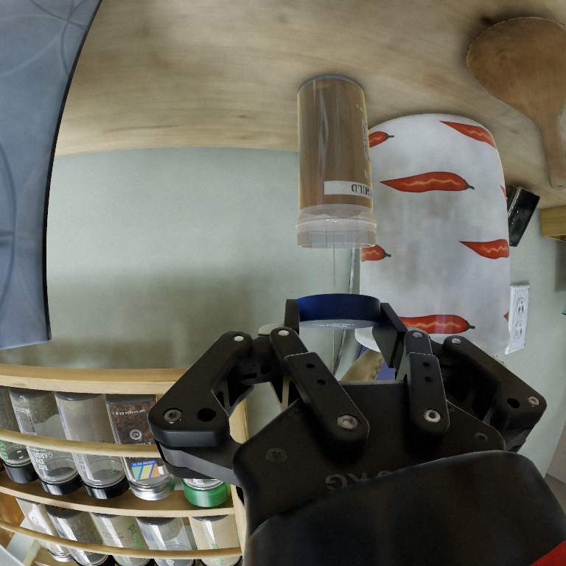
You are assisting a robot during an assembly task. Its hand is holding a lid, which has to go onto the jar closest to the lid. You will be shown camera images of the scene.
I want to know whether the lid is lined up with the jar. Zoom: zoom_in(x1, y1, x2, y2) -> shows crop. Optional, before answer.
zoom_in(260, 200, 420, 360)
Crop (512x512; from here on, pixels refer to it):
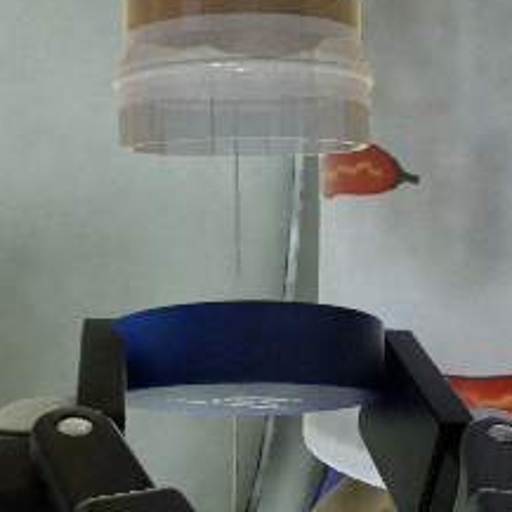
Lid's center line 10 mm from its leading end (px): [246, 385]
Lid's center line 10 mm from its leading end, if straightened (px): [245, 385]
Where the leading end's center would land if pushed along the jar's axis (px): [244, 149]
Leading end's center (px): [245, 330]
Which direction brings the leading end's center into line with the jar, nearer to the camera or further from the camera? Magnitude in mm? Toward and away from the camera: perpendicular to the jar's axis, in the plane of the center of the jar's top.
Can't tell exactly from this view: somewhere between 13.0 mm nearer and 10.0 mm further. A closer look or another angle would help.
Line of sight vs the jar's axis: 86°
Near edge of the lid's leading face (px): [245, 299]
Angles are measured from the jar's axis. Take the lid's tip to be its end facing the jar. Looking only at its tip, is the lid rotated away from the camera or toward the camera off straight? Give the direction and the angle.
Away from the camera, 18°
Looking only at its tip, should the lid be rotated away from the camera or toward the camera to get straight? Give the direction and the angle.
Toward the camera, 18°
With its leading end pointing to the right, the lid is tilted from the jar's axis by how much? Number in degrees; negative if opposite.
-1
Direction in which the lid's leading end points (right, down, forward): [0.03, -0.97, 0.26]
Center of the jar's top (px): [243, 148]
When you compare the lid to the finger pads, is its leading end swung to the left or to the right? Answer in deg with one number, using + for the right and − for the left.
-1
